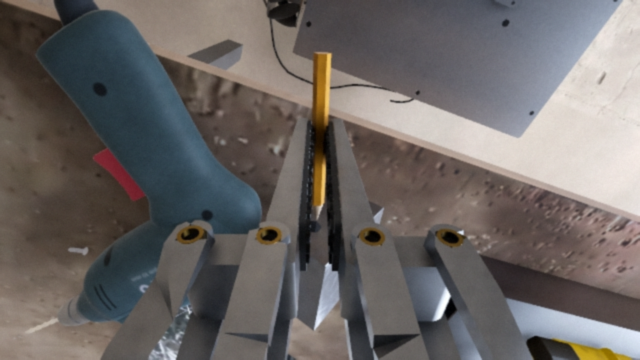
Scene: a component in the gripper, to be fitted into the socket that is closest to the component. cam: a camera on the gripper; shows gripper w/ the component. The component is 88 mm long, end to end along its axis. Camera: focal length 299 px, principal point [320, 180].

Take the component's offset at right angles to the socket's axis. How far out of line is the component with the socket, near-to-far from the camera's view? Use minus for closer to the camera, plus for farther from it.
+2.6 mm
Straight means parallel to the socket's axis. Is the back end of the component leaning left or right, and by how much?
Left, 5°
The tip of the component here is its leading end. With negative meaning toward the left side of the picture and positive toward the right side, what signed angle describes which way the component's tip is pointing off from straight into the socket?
+5°
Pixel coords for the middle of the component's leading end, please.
[316, 220]
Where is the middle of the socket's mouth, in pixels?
[311, 226]
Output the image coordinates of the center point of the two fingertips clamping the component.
[319, 141]
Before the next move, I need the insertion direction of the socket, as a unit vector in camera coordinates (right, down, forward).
[-0.12, 0.85, 0.51]
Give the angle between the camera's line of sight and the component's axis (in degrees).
53
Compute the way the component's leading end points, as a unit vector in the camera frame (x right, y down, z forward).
[-0.03, 0.87, 0.48]
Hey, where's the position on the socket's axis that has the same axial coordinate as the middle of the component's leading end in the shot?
[312, 222]
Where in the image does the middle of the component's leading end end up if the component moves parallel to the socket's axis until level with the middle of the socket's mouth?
[316, 224]
